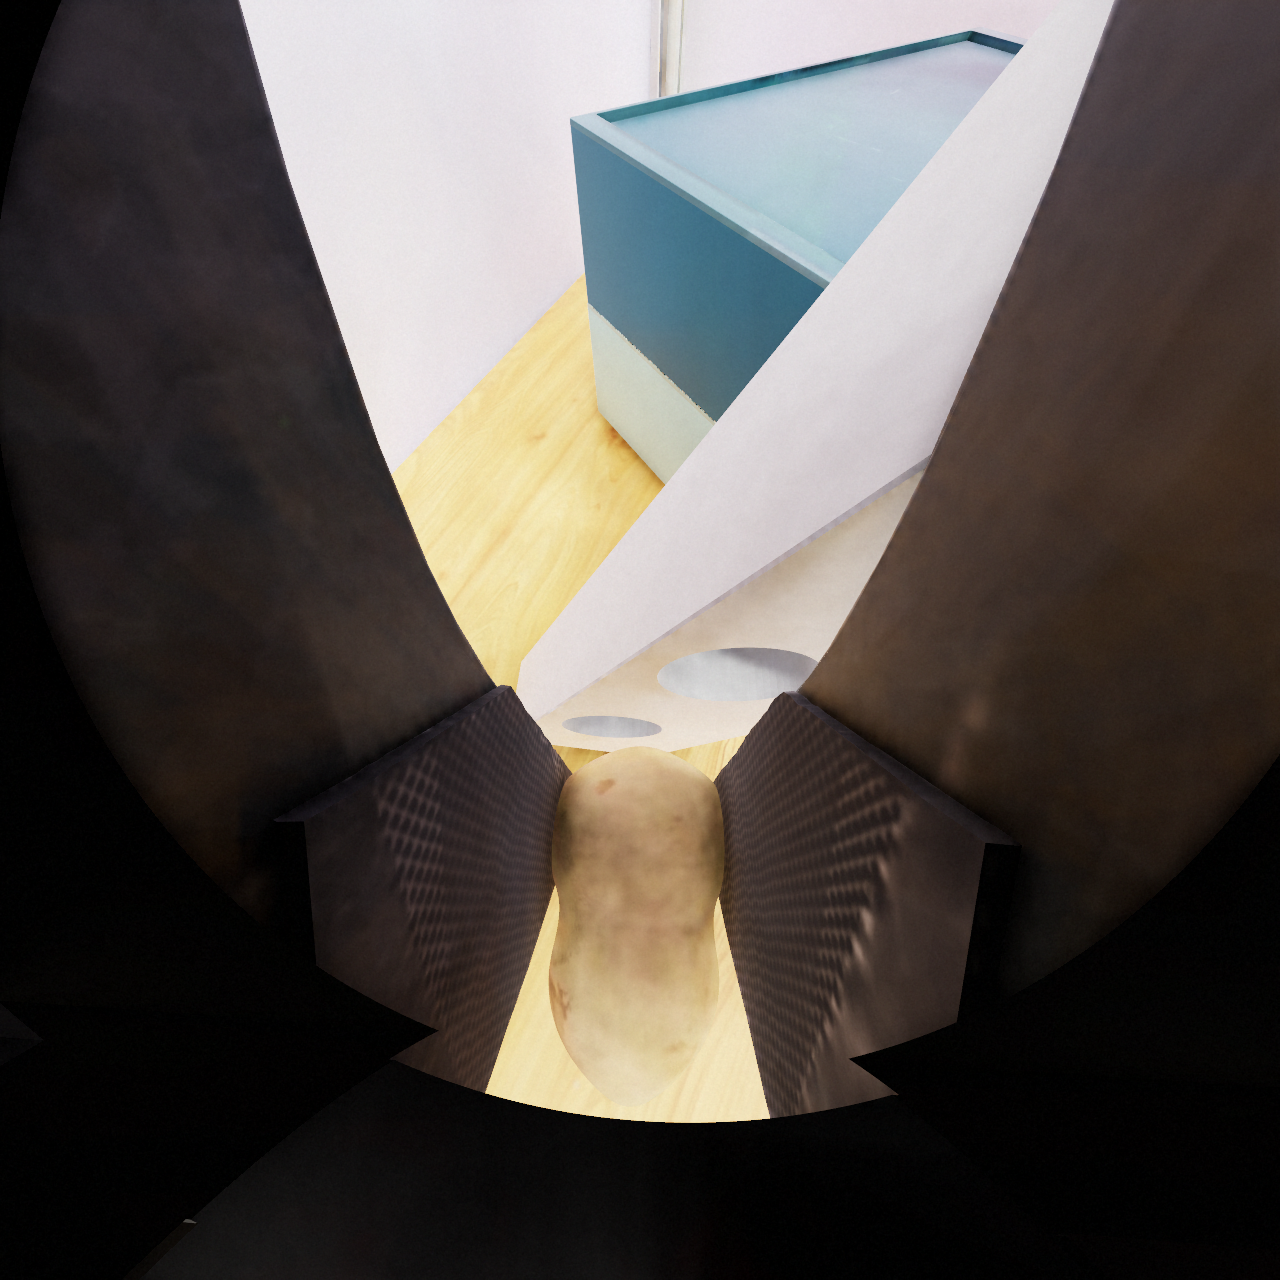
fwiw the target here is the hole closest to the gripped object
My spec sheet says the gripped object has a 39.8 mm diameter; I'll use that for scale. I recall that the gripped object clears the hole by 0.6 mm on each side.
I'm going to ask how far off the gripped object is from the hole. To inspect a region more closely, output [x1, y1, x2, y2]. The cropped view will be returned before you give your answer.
[310, 590, 940, 1220]
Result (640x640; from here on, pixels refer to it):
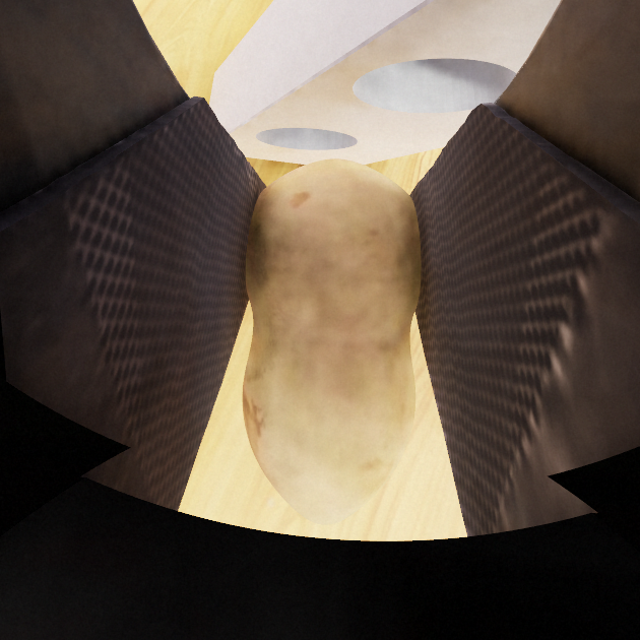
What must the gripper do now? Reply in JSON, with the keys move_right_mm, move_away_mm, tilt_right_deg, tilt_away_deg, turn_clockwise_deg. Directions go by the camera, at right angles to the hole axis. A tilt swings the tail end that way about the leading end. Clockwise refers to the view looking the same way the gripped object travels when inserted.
{"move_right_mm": 23.1, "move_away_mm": 5.0, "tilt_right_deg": 0, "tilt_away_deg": 0, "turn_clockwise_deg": 0}
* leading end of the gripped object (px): (338, 159)
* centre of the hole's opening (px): (433, 90)
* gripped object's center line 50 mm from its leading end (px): (326, 445)
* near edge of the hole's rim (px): (443, 58)
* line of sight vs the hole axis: 71°
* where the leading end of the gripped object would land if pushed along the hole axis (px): (340, 84)
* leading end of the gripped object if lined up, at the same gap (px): (438, 165)
